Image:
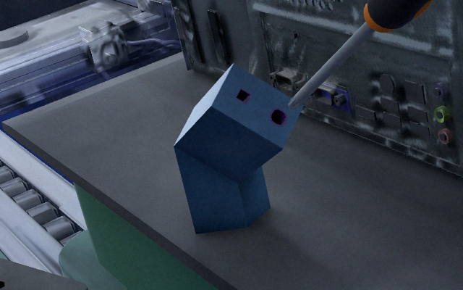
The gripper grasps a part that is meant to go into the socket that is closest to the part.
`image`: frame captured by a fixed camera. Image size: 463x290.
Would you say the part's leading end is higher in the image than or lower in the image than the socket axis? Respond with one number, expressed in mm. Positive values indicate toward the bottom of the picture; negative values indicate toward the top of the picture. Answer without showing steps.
-0.4
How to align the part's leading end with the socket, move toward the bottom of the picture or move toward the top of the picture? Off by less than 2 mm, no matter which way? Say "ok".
ok
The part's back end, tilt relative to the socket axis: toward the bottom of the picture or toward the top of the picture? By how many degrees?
Up, 2 degrees
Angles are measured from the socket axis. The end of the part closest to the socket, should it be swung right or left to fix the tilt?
It should be swung left.
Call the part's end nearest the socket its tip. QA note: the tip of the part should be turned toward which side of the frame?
Left
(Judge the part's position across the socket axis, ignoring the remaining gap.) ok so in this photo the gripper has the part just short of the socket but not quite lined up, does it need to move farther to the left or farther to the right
farther to the left
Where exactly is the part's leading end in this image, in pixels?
(290, 107)
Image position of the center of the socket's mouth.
(278, 117)
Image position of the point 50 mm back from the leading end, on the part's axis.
(341, 55)
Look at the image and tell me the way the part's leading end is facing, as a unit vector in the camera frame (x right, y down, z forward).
[-0.29, 0.32, 0.90]
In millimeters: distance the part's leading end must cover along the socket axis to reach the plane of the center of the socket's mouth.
10.7 mm
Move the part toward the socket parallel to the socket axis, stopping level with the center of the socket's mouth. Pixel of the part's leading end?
(280, 116)
